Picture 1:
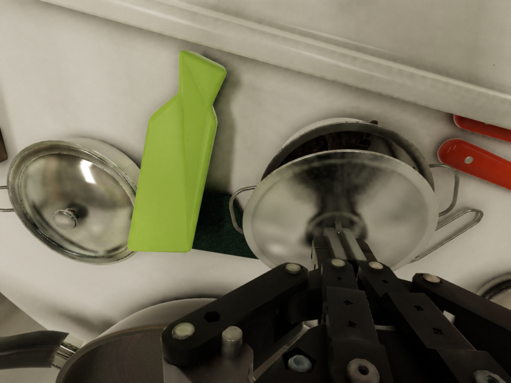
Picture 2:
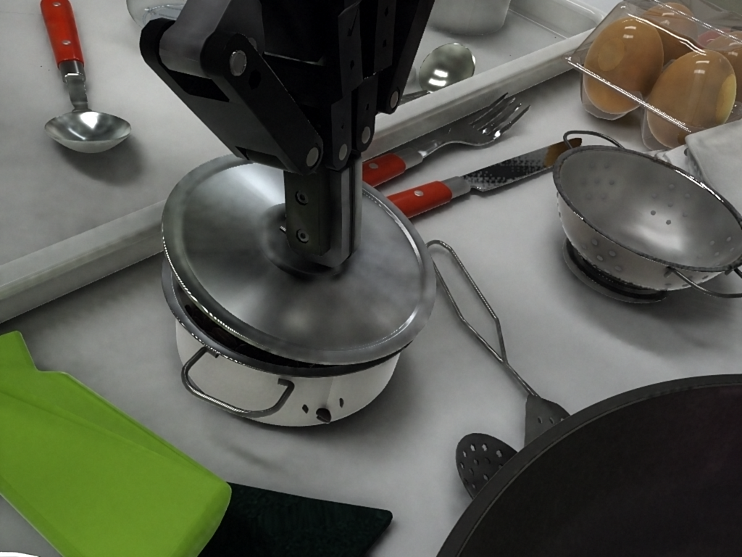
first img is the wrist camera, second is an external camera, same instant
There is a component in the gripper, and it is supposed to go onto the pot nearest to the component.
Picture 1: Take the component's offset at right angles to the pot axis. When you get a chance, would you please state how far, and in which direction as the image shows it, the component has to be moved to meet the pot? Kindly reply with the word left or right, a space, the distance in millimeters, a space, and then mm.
right 6.7 mm
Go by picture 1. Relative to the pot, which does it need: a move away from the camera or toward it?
toward
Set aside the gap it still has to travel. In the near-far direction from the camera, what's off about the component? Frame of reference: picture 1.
It's too far from the camera.
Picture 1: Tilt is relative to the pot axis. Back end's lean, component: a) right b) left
b
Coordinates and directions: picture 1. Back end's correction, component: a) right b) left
a
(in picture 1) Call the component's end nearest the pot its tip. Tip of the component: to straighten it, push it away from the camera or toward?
Away
